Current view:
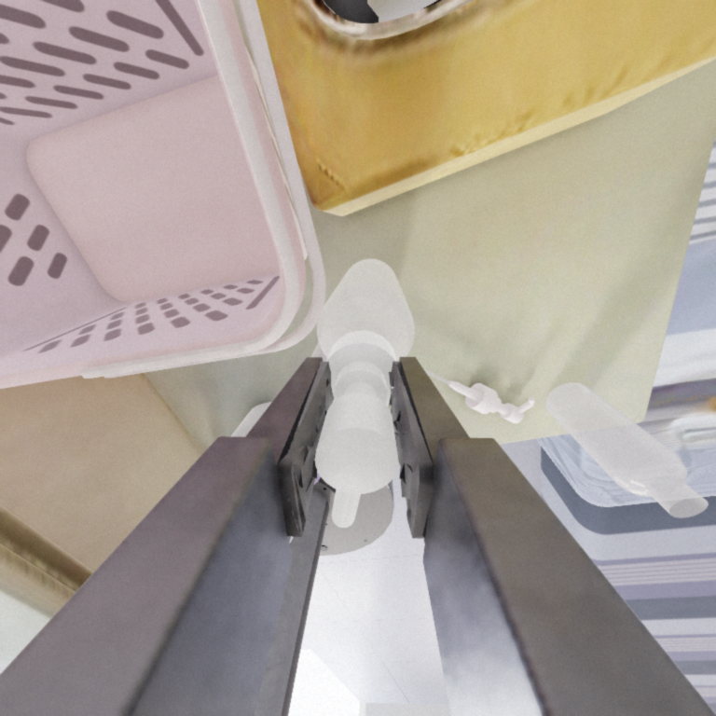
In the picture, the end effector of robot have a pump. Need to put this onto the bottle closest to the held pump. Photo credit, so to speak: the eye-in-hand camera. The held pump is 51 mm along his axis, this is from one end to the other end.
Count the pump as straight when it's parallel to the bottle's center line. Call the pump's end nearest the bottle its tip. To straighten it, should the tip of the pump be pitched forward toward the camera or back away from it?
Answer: The tip should be pitched forward toward the camera.
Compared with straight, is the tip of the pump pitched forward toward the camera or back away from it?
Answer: The tip is pitched back away from the camera.
